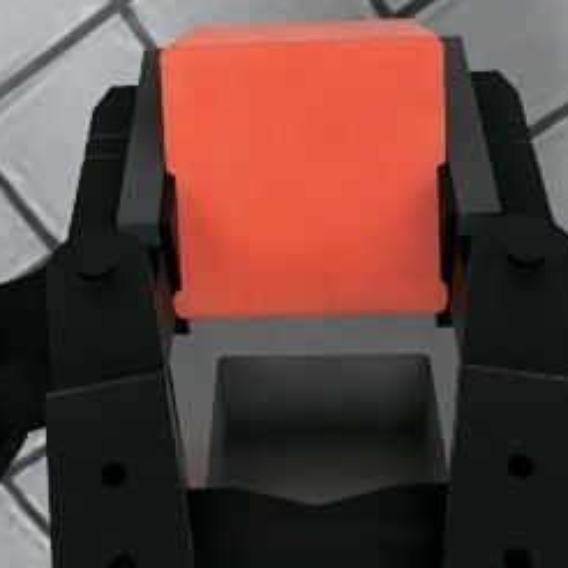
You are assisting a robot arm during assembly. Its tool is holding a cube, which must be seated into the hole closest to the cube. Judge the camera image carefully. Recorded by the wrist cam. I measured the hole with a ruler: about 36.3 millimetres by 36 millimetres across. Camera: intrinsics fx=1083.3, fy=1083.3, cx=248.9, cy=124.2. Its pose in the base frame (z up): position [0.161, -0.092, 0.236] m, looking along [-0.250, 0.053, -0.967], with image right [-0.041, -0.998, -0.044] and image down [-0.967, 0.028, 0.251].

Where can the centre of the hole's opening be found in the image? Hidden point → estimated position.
[325, 431]

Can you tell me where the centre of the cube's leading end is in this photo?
[309, 277]

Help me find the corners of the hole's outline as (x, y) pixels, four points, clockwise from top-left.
[218, 356], [429, 353], [456, 523], [201, 524]

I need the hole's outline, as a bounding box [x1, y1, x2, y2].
[201, 353, 456, 524]

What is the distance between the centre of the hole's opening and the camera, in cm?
17.8 cm

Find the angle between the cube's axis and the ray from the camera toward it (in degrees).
72.7°

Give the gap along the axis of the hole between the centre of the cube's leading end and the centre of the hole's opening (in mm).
30.1 mm

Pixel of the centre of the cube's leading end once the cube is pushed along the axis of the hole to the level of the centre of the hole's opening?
[314, 431]

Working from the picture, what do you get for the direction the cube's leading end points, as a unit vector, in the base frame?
[-1.00, -0.01, 0.09]

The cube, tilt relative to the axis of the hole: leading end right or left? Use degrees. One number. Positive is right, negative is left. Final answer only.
0.5

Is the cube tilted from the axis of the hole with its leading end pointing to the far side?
no

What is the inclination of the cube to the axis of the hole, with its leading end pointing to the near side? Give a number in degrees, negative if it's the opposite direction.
19.9

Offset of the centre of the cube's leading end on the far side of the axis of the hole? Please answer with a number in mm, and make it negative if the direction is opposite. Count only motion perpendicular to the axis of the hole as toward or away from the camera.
0.0

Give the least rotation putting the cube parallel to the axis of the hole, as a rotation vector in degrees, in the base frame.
[0, -20, 0]

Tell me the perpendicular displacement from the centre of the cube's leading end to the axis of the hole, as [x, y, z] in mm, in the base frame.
[0.0, -1.7, 0.0]

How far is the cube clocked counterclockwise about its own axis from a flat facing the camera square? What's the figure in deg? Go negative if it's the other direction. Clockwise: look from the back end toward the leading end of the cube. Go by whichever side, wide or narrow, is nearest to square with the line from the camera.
-0.5

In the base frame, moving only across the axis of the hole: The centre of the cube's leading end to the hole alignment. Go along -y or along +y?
-y
